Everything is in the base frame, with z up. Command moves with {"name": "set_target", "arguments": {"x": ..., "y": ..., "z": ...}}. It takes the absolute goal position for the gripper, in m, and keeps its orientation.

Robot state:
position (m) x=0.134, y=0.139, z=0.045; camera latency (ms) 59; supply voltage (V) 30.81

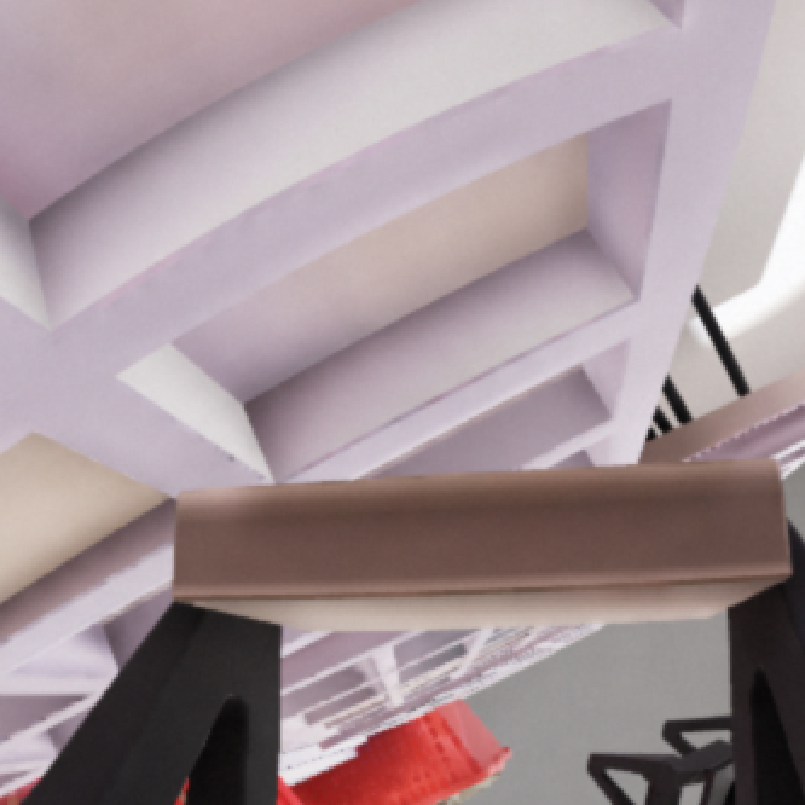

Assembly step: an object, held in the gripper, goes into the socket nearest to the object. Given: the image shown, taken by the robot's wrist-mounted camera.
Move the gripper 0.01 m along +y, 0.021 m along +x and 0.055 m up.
{"name": "set_target", "arguments": {"x": 0.155, "y": 0.149, "z": 0.100}}
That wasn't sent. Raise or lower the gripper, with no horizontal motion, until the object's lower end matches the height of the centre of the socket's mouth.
{"name": "set_target", "arguments": {"x": 0.134, "y": 0.139, "z": 0.023}}
